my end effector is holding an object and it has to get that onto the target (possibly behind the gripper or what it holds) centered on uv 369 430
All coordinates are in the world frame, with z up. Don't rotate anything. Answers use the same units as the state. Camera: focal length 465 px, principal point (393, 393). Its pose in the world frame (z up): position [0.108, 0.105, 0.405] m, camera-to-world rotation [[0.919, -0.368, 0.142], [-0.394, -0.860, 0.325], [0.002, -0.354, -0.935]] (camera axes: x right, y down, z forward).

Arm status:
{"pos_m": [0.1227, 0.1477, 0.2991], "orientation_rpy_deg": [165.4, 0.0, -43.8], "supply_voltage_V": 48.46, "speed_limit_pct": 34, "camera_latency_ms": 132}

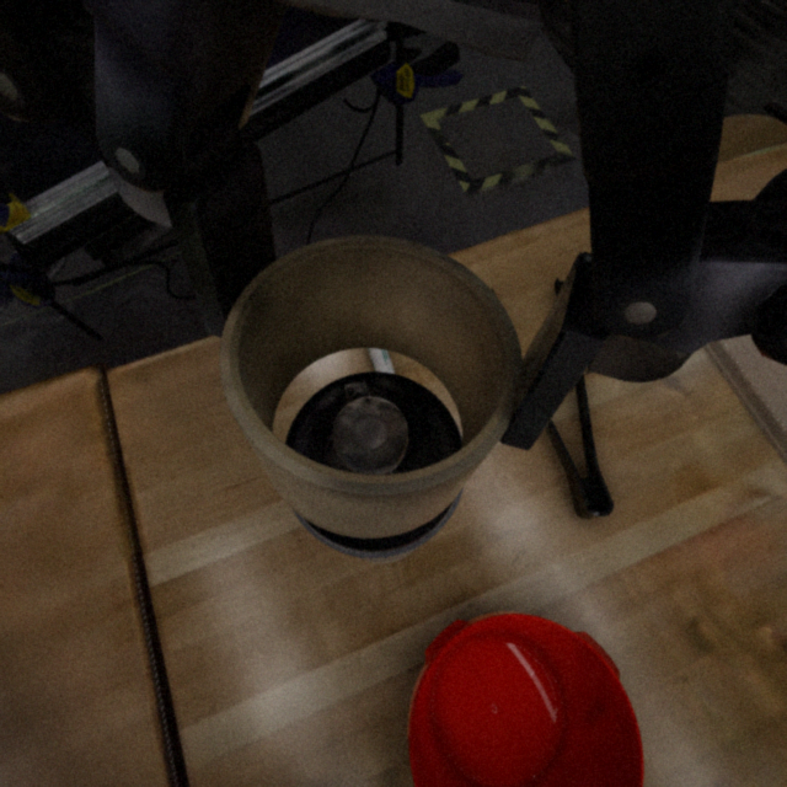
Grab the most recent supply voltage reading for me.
48.46 V

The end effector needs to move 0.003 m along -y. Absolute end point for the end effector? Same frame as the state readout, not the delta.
[0.1227, 0.1447, 0.2991]
